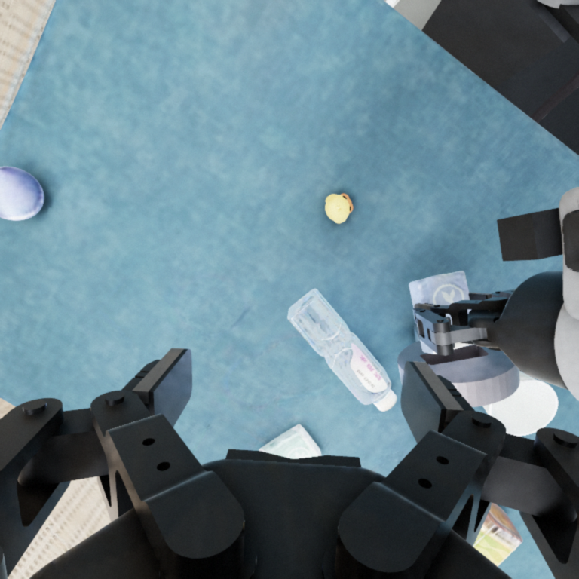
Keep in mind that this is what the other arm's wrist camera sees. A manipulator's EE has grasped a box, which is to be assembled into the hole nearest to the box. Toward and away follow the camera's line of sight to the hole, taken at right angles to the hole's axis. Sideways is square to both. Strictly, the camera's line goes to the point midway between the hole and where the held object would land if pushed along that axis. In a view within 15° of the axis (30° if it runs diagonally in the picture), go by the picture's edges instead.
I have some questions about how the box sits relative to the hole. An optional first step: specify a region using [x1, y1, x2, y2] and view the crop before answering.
[380, 210, 540, 370]
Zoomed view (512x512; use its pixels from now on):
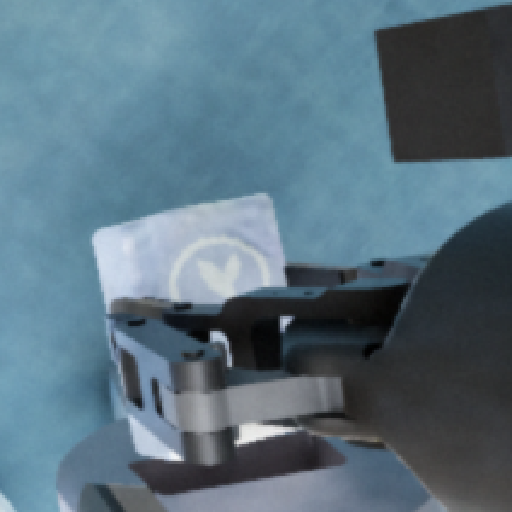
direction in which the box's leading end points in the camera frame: [0.21, 0.98, -0.07]
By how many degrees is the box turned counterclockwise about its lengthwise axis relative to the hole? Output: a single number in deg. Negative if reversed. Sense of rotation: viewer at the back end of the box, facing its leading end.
+14
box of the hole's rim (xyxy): [127, 432, 346, 494]
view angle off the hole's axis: 65 degrees
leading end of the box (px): (233,443)
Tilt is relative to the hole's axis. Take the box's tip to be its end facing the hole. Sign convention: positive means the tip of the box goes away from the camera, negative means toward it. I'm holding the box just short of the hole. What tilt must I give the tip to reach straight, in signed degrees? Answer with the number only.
15
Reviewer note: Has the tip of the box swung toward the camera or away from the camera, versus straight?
The tip has swung 15° toward the camera.
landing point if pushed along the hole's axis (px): (236,463)
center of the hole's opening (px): (235,463)
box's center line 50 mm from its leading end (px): (196,289)
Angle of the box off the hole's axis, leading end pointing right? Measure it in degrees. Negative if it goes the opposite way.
+6
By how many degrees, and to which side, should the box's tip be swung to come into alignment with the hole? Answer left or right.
6 degrees, left
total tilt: 16 degrees
